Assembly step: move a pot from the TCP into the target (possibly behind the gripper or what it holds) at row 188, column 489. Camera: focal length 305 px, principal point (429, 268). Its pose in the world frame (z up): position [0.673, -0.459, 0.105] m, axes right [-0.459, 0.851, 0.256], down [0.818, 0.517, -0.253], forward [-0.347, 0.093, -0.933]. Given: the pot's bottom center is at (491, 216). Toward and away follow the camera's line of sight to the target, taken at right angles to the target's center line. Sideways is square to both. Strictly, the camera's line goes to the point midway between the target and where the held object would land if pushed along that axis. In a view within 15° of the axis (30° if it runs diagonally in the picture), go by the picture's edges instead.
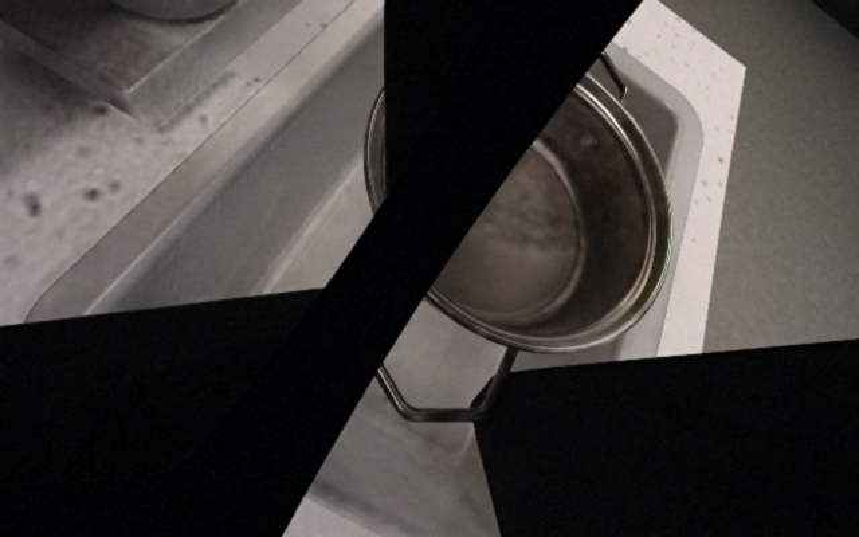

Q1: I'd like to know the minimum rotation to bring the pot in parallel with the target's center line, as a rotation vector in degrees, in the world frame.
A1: [1, 0, 0]
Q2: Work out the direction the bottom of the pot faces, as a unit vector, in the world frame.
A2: [-0.01, -0.02, -1.00]
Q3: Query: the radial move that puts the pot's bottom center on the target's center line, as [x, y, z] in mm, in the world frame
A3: [-14.1, -5.2, 0.0]
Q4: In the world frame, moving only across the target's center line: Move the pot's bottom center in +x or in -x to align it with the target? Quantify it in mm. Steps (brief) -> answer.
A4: Move right ≈ -8.4 mm, along [0.24, 0.97, 0.00]
Move away from the camera ≈ 12.4 mm, along [-0.97, 0.24, 0.00]
x: -8.4 × 0.24 + 12.4 × -0.97 = -14.0 mm
=> -x, 14.0 mm
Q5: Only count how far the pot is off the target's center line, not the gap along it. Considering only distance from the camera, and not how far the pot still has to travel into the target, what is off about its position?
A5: It is too close to the camera
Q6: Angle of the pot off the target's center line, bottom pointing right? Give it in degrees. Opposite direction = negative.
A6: -1
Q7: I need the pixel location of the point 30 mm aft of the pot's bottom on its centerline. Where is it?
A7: (538, 176)
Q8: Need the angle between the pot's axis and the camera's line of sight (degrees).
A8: 36 deg
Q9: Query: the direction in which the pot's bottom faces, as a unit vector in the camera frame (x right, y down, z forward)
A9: [-0.27, 0.24, 0.93]
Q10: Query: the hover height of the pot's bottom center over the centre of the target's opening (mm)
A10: 4.3 mm
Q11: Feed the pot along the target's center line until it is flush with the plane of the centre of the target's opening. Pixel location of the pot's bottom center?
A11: (486, 221)
